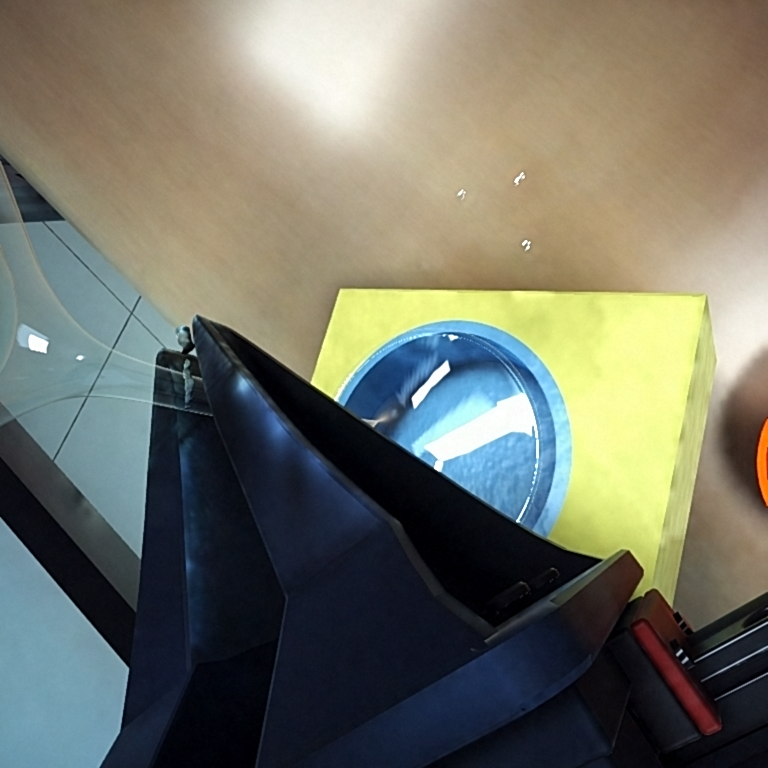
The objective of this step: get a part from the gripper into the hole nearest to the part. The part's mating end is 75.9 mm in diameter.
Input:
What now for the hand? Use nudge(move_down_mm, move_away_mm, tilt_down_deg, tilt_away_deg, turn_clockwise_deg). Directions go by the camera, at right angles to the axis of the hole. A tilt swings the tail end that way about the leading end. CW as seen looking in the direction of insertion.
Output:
nudge(-0.3, -0.4, -4, 3, 0)
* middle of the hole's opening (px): [427, 450]
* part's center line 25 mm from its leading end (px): [373, 438]
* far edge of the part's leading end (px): [329, 415]
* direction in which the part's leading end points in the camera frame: [0.54, 0.21, 0.81]
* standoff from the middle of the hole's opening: 4.5 mm
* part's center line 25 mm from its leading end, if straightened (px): [371, 430]
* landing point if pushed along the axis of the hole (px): [426, 451]
